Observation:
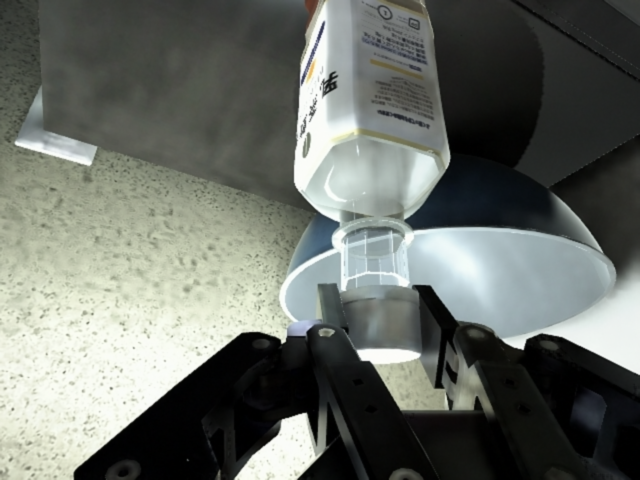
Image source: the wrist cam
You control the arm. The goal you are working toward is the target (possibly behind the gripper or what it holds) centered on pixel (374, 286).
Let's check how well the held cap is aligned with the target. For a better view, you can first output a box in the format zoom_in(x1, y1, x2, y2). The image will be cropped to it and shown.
zoom_in(310, 260, 440, 390)
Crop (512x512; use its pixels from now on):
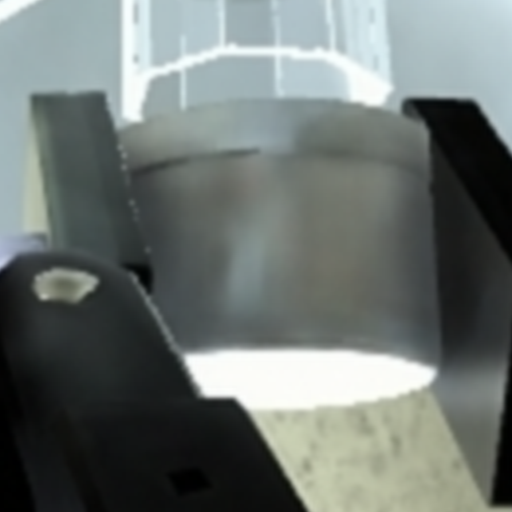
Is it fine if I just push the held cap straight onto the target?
No. Tilt the held cap's rear end 4.0° closer to the camera, pivoting on its leading end. Shift the held cap 2 mm farther from the camera. Then guide it straight on.
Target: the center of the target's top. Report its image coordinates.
(253, 102)
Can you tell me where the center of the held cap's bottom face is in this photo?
(260, 150)
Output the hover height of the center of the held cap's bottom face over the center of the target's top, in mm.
6 mm
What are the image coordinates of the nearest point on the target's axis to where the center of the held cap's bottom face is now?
(256, 158)
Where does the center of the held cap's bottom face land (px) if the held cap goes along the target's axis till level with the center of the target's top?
(257, 95)
